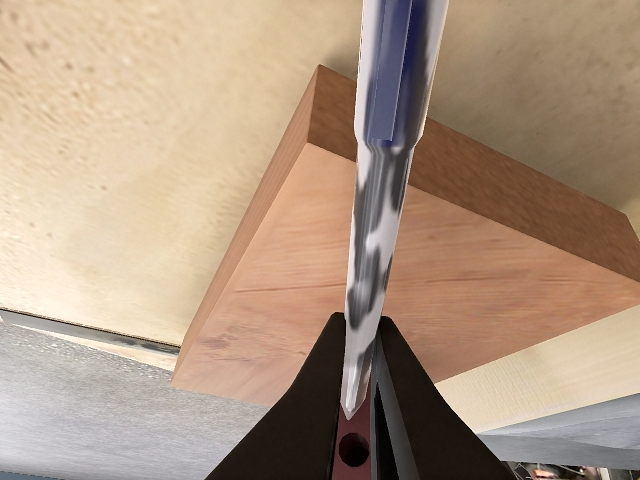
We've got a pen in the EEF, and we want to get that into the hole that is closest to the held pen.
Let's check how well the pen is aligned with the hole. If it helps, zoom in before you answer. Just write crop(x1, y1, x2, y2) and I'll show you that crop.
crop(280, 350, 410, 480)
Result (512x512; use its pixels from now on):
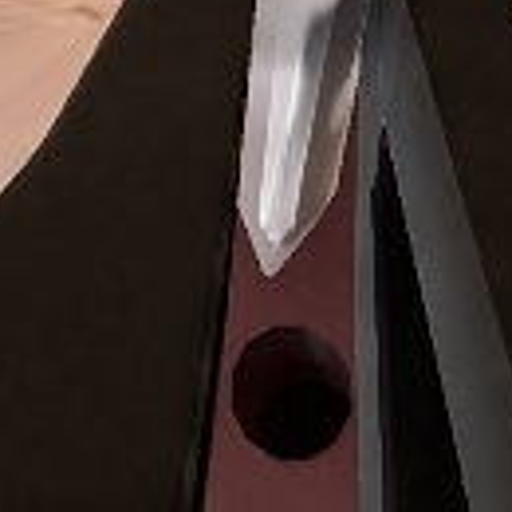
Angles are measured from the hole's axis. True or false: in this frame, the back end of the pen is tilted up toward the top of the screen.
True
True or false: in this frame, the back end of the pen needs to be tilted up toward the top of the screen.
False
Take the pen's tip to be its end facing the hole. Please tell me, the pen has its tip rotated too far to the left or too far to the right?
Too far to the left.
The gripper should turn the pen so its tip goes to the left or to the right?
So the tip goes to the right.
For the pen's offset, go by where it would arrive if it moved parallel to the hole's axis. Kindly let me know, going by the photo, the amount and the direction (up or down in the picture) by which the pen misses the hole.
Up, 6 mm
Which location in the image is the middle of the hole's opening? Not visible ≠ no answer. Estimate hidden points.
(291, 391)
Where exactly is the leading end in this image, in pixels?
(269, 270)
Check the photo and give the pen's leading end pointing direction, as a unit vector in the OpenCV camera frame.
[-0.01, 0.75, 0.66]
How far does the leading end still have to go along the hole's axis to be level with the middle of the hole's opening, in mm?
Hard to tell when looking along the axis: probably 4 to 20 mm. A side view would help.
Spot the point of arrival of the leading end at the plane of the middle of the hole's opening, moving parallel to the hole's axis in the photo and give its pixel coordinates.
(284, 313)
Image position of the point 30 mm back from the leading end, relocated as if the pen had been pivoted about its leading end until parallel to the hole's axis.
(229, 156)
